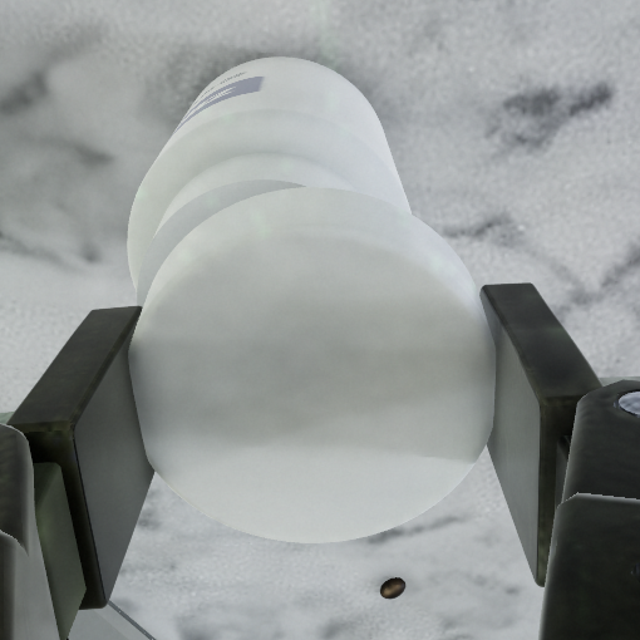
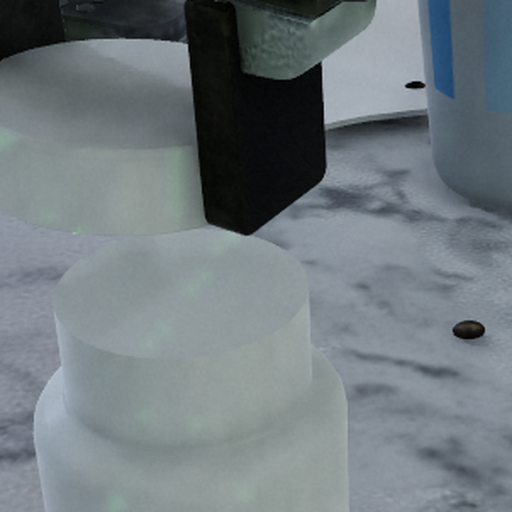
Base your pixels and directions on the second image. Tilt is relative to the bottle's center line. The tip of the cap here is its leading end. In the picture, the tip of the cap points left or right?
left

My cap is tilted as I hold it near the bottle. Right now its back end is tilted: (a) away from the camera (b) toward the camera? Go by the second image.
a

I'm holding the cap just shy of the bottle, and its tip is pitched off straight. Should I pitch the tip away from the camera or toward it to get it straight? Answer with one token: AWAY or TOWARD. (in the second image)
AWAY

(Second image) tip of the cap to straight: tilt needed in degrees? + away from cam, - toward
+2.3°

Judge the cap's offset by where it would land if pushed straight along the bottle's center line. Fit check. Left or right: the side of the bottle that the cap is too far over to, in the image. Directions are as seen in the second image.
Left

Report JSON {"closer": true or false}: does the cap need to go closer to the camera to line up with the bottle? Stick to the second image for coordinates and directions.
{"closer": true}

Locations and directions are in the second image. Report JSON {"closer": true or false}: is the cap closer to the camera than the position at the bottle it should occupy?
{"closer": false}
